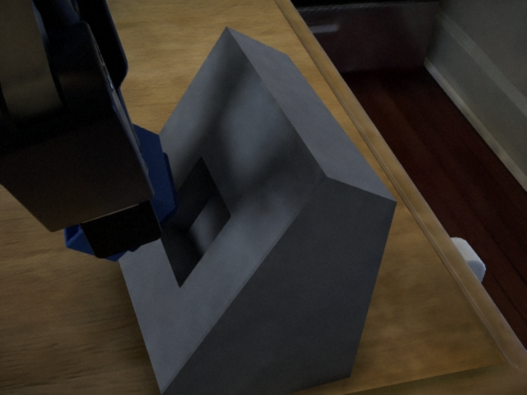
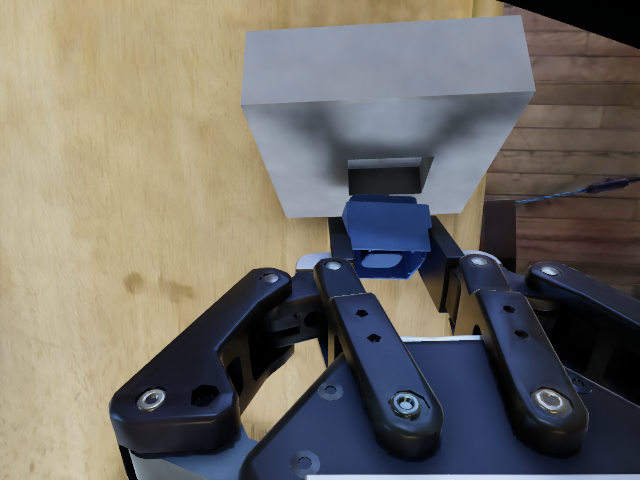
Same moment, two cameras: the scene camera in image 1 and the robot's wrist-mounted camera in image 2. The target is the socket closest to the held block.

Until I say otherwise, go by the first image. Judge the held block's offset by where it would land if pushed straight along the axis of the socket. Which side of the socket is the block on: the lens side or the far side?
the far side

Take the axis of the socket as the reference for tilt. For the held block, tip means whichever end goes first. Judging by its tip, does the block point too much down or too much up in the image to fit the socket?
down

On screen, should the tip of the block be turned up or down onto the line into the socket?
up

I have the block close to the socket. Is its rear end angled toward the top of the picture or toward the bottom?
Top

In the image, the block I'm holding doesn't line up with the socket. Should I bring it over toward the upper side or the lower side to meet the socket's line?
lower

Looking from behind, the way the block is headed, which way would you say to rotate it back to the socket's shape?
Counterclockwise.

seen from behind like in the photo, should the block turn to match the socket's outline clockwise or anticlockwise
anticlockwise

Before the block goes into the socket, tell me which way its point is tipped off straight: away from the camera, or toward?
Away

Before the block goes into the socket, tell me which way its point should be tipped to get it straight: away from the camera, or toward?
Toward

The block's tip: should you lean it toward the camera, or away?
toward
